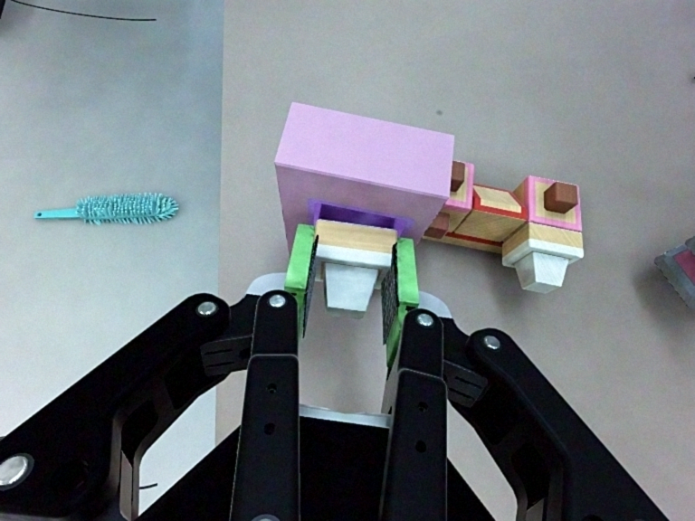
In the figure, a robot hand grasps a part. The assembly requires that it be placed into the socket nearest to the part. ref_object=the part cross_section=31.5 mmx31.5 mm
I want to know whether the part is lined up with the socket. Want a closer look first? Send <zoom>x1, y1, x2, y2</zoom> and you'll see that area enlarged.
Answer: <zoom>240, 130, 470, 360</zoom>
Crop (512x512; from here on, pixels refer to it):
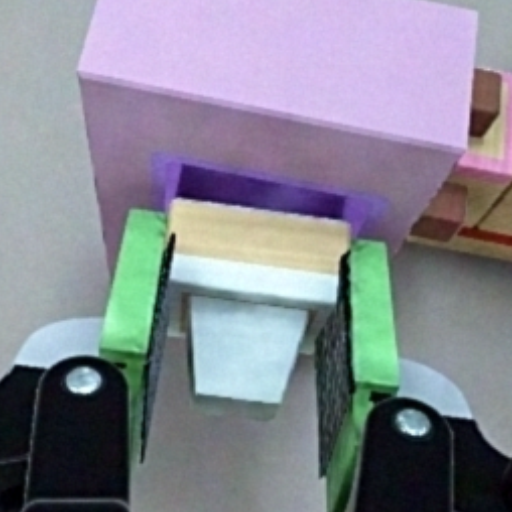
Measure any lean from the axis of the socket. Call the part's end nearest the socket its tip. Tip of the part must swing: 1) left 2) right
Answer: 2
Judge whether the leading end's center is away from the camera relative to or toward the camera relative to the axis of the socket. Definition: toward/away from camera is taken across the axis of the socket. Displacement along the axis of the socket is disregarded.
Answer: toward
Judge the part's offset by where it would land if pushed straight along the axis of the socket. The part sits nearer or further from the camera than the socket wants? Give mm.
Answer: Nearer, 3.3 mm.
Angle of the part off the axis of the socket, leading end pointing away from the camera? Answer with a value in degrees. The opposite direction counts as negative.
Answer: -0.7
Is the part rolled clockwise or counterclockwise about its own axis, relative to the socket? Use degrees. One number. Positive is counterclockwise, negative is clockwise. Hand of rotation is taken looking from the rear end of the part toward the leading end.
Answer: 0.5
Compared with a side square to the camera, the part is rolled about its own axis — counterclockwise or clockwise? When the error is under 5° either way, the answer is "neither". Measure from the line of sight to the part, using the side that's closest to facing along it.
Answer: neither
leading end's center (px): [253, 243]
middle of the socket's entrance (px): [258, 226]
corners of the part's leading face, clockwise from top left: [171, 194], [353, 219], [321, 283], [170, 263]
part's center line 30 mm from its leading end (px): [235, 398]
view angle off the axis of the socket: 64.2°
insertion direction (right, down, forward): [0.17, -0.92, 0.36]
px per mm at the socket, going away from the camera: 2.2
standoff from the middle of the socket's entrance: 5.3 mm
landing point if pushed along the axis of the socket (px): [258, 218]
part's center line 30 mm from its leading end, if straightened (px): [225, 396]
